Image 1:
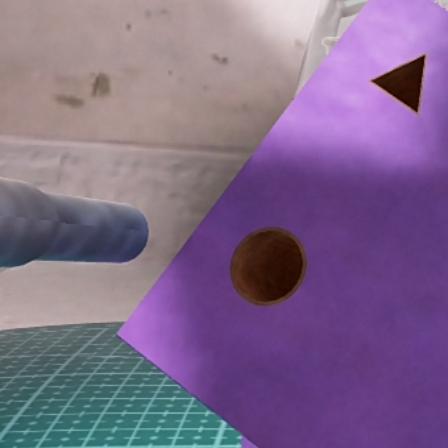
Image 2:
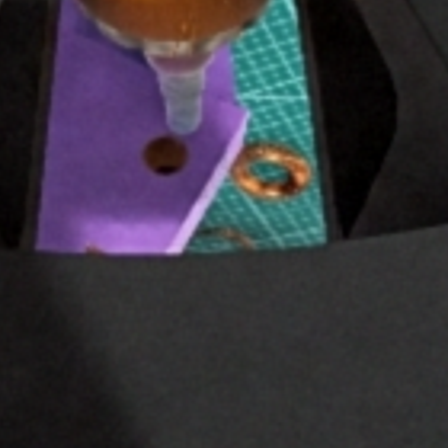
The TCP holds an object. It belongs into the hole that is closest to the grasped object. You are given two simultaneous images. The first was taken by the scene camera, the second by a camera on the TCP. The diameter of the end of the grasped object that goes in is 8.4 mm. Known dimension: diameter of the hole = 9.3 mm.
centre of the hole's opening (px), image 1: [268, 266]
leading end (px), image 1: [126, 233]
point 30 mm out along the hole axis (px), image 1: [128, 220]
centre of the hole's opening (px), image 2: [165, 155]
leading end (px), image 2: [183, 122]
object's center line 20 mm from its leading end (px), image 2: [181, 78]
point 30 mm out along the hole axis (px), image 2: [162, 116]
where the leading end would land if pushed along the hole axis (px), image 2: [184, 152]
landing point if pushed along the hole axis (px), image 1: [237, 267]
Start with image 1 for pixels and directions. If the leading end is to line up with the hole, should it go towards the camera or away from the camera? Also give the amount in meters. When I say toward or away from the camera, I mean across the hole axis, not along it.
0.004 m towards
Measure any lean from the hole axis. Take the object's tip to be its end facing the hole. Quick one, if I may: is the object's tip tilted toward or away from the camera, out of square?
Away
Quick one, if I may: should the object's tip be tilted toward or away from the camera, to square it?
Toward
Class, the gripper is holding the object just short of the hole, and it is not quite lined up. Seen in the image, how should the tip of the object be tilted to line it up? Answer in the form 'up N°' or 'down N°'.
down 7°
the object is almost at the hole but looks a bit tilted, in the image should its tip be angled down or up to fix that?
its tip should be angled down.
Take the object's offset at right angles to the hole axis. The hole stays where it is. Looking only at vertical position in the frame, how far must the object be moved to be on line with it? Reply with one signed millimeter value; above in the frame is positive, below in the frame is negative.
+1 mm
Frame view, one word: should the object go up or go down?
up
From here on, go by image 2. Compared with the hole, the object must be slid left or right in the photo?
Left
